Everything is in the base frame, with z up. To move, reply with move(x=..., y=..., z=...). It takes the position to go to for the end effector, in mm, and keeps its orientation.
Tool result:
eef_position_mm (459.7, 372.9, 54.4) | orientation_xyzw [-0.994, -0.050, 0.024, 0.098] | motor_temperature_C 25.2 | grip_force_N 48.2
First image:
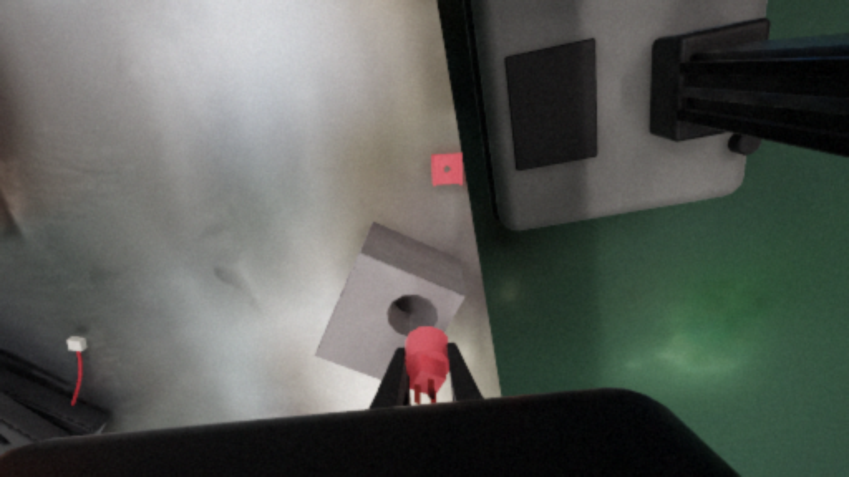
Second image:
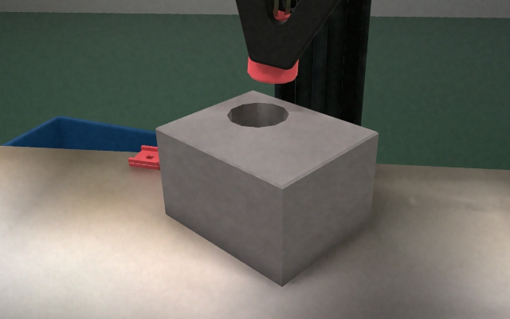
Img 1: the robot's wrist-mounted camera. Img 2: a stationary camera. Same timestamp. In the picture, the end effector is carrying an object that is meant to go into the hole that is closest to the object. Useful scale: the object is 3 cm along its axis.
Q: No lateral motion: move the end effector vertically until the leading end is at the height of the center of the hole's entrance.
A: move(x=459.7, y=372.9, z=42.0)
